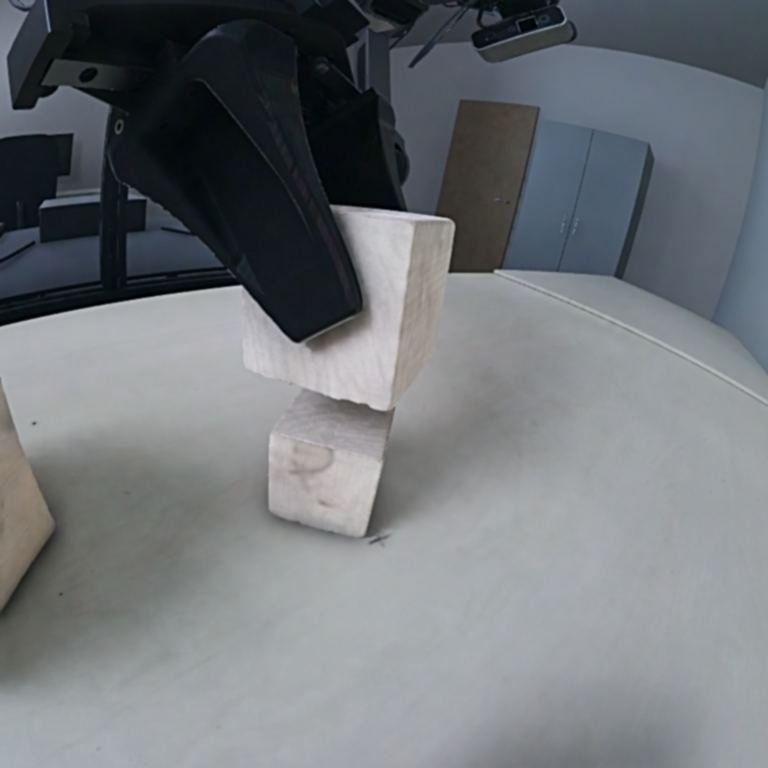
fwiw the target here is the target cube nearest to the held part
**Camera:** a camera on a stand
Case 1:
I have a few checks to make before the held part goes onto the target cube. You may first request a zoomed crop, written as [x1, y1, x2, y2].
[150, 80, 570, 500]
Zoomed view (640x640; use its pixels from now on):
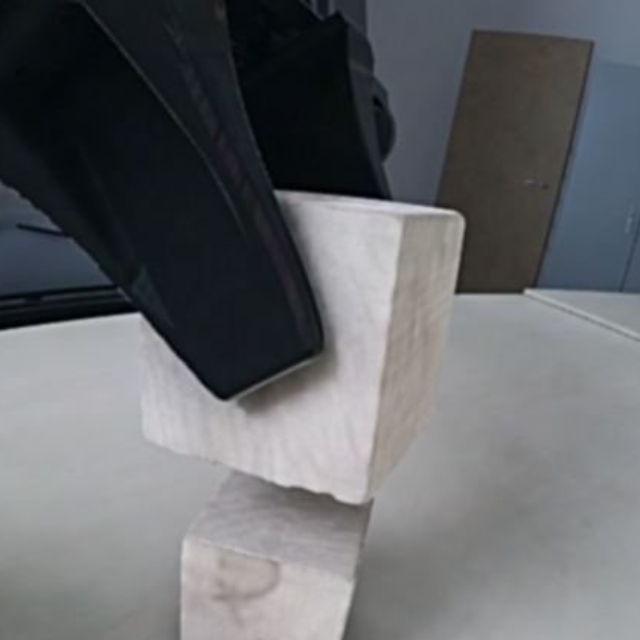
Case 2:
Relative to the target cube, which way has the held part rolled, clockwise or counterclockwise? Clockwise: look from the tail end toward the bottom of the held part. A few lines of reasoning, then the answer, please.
Across its bottom, its midline runs from [207, 404] to [405, 455]
Matched to the target cube, that would run from [196, 412] to [410, 445]
So it's rolled about 13° clockwise
=> clockwise
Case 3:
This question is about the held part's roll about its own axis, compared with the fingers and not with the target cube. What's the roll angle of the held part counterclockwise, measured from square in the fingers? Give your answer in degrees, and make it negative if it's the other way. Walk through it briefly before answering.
Across its bottom, its midline runs from [207, 404] to [405, 455]
Square in the fingers, that would run from [206, 405] to [406, 455]
So it's rolled about 1° clockwise
=> -1
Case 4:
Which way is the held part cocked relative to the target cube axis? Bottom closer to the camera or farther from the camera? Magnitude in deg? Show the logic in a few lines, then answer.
If it were straight, the held part would be seen about 65° from end-on
It's seen about 66° from end-on
Its tail end leans 66 - 65 = 1° farther from the camera, so its bottom points closer to the camera
=> 1° closer
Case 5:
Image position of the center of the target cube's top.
[288, 511]
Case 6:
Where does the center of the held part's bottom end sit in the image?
[300, 428]
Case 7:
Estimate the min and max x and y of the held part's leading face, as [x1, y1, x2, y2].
[140, 376, 434, 510]
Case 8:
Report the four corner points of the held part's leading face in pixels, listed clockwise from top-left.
[140, 443], [259, 376], [434, 417], [365, 510]
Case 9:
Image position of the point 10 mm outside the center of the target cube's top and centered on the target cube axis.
[293, 475]
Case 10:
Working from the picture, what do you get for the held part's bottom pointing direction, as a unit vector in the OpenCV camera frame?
[-0.11, 0.89, 0.45]
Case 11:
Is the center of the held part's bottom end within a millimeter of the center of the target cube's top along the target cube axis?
no
